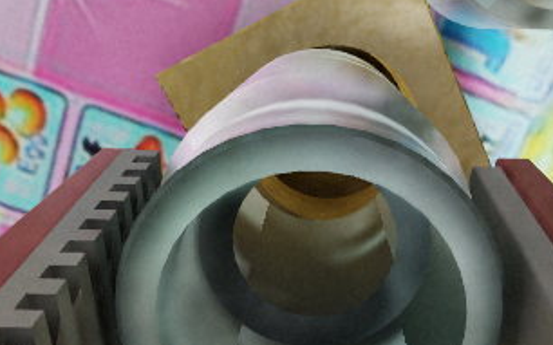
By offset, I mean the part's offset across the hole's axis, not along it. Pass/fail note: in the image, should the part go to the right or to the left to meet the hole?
To the right
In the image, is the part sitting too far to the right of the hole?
No
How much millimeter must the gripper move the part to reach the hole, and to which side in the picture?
3 mm to the right
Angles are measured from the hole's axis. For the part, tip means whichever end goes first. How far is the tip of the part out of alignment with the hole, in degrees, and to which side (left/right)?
1.9 degrees, right
